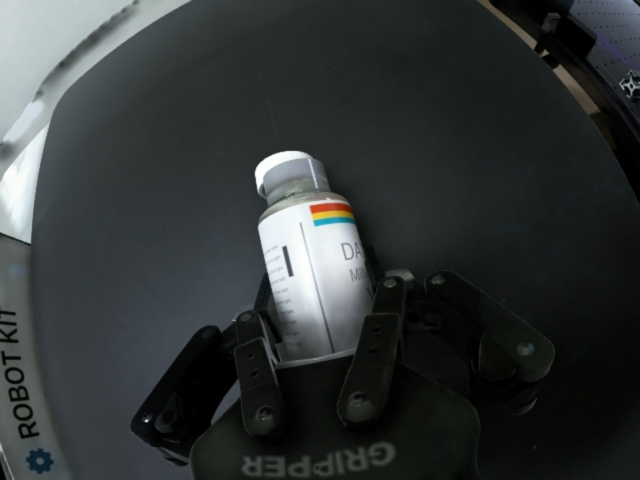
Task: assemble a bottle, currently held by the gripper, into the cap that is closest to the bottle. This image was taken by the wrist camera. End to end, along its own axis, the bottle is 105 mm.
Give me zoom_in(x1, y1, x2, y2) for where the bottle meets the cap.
zoom_in(150, 120, 470, 440)
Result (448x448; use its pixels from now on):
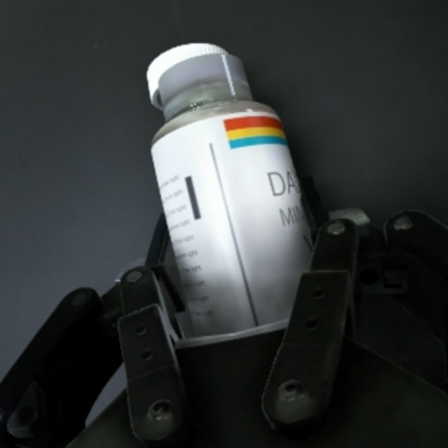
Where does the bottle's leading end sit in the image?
(200, 75)
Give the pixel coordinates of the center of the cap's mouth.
(194, 93)
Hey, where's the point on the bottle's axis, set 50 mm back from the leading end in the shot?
(231, 196)
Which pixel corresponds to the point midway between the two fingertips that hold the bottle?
(240, 210)
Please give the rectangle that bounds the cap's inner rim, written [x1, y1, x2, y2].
[156, 73, 231, 111]
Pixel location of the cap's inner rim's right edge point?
(232, 85)
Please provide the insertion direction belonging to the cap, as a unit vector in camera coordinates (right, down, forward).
[-0.23, -0.93, 0.27]
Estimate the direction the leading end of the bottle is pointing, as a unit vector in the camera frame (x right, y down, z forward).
[-0.25, -0.95, 0.19]
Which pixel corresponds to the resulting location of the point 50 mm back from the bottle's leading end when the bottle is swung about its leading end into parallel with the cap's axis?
(228, 195)
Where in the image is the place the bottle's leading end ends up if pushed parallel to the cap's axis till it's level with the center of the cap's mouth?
(198, 66)
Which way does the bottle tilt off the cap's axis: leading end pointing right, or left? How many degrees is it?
left, 1.1°
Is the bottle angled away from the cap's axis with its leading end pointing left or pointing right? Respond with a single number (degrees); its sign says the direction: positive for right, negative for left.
-1.1
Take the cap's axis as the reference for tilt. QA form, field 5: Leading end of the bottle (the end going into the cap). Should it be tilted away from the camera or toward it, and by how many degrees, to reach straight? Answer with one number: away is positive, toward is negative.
5.0°
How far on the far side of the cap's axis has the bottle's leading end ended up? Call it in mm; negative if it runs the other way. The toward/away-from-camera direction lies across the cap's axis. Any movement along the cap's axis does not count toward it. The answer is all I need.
-22.1
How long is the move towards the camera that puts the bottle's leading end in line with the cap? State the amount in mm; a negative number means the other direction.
-22.1
